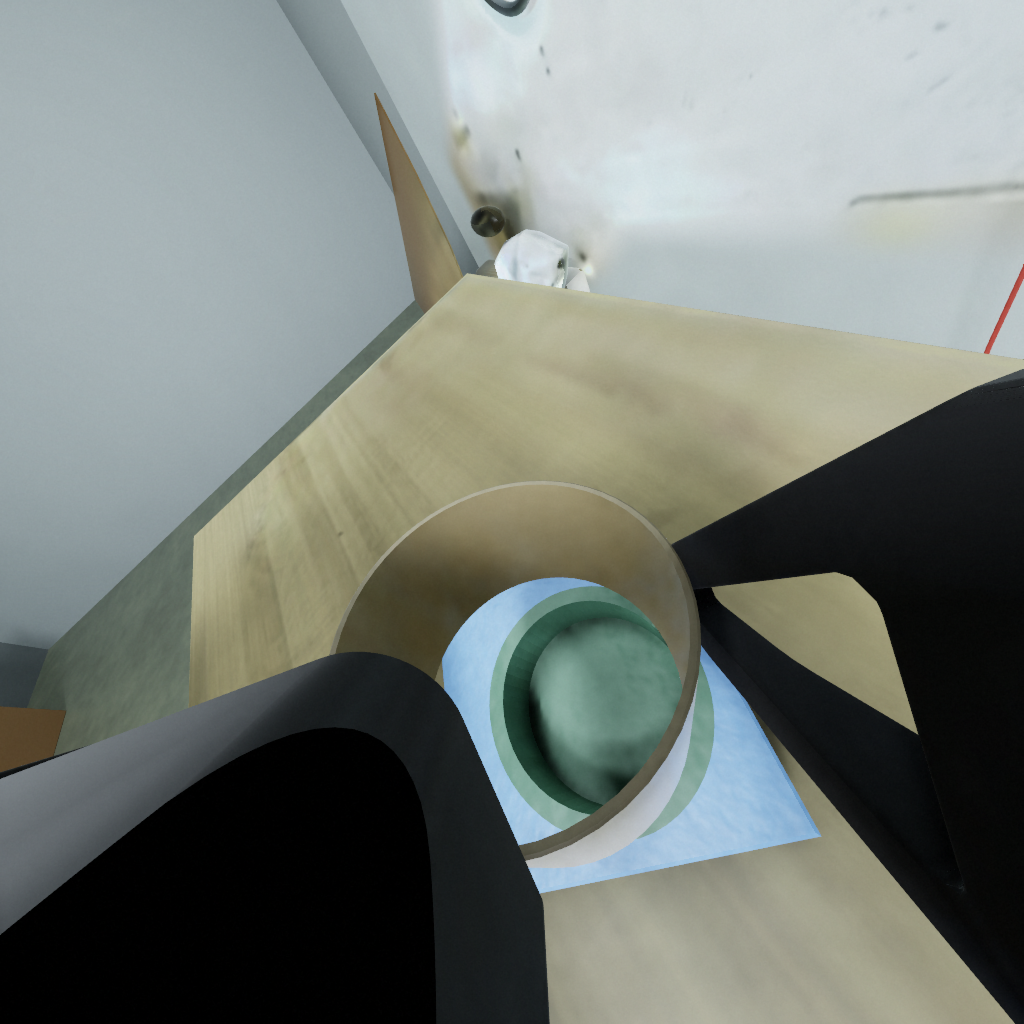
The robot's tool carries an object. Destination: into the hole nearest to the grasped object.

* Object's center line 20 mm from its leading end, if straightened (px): [516, 675]
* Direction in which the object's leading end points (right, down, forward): [0.30, 0.67, 0.68]
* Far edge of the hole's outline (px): [508, 663]
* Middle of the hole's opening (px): [586, 693]
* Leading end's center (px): [545, 685]
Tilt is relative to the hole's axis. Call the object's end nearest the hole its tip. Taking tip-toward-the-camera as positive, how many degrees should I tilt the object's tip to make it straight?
4 degrees
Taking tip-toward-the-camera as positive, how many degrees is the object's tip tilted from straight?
-4 degrees
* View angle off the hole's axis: 17 deg
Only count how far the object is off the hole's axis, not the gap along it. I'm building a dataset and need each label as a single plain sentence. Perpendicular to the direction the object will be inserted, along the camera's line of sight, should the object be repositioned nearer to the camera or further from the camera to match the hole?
It should be repositioned further from the camera.
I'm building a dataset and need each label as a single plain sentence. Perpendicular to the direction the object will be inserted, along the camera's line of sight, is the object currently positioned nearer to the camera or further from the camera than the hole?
It is positioned nearer to the camera.
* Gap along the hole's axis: 55 mm
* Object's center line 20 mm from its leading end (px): [527, 659]
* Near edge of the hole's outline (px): [690, 733]
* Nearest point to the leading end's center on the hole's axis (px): [535, 672]
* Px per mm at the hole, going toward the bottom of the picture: 2.5
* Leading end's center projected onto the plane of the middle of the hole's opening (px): [595, 703]
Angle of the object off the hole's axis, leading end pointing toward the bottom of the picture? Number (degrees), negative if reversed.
+13
